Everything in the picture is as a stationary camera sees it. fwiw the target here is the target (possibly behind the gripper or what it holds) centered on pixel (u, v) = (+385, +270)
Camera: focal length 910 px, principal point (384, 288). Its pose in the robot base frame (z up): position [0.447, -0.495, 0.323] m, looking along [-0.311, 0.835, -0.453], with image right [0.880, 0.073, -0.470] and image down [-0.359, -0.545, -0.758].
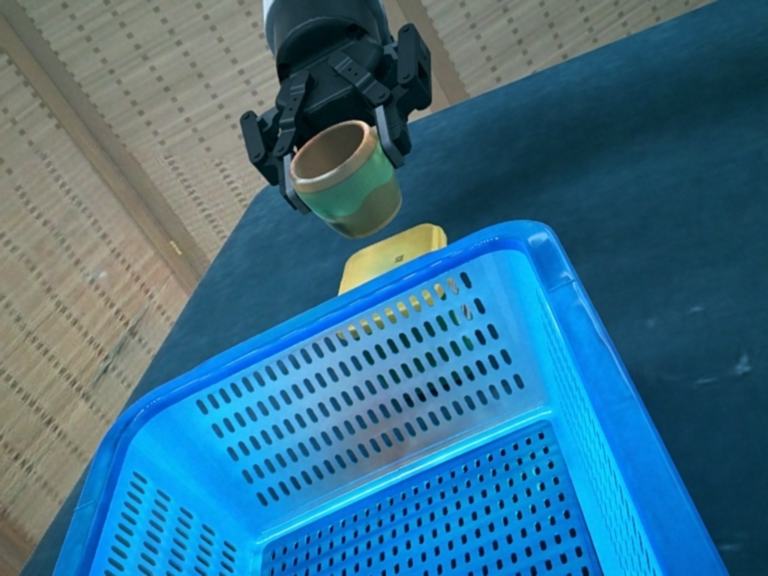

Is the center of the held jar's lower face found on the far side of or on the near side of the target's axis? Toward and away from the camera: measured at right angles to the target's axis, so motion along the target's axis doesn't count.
far side
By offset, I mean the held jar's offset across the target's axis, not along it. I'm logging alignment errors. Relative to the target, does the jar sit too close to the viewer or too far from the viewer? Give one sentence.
It sits too far from the viewer.
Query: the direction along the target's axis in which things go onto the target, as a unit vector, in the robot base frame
[0.00, 0.00, -1.00]
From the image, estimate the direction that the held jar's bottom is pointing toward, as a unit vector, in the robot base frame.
[0.00, 0.15, -0.99]
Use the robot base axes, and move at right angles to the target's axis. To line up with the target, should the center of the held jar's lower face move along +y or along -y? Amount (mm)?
-y, 19.7 mm
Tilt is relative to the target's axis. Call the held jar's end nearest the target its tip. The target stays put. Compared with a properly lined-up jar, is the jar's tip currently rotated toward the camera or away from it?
The tip is rotated 8° away from the camera.
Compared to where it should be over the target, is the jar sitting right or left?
right
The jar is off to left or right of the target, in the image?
Right
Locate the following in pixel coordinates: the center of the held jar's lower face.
(371, 214)
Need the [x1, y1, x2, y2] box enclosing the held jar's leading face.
[340, 189, 402, 240]
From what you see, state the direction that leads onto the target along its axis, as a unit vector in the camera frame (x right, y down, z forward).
[0.47, 0.76, 0.45]
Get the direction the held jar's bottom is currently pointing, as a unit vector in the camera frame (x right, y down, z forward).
[0.48, 0.67, 0.57]
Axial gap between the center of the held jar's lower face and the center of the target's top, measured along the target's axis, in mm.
29.8 mm
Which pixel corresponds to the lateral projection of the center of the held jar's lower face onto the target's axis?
(362, 232)
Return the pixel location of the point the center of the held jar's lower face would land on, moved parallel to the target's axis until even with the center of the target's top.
(393, 251)
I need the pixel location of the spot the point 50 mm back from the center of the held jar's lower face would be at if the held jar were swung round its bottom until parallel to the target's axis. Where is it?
(331, 148)
